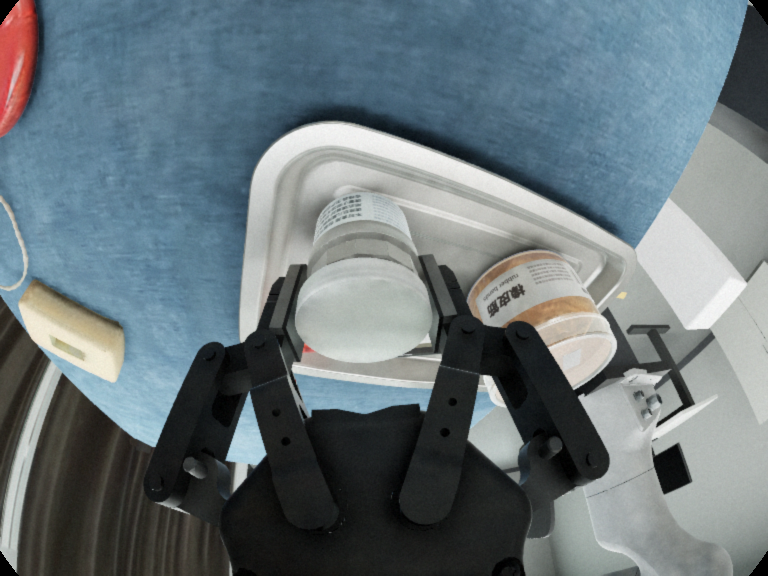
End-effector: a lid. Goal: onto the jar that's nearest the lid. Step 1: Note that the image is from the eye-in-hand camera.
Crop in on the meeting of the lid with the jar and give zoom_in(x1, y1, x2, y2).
zoom_in(310, 200, 500, 390)
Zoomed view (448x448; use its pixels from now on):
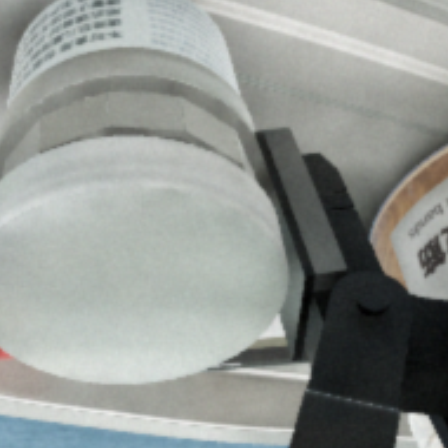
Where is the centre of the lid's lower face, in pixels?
(125, 252)
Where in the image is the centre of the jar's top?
(130, 228)
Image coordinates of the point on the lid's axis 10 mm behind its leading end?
(127, 299)
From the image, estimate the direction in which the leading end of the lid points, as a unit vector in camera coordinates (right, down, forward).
[-0.07, -0.72, 0.69]
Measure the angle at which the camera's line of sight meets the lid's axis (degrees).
50
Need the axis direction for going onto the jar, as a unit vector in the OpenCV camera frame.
[-0.08, -0.71, 0.69]
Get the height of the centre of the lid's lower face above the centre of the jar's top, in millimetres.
5.4
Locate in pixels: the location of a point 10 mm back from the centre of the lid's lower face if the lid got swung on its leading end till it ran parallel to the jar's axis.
(128, 299)
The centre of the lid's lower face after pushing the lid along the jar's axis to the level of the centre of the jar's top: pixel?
(124, 228)
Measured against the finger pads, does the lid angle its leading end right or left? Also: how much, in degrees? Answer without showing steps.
0°
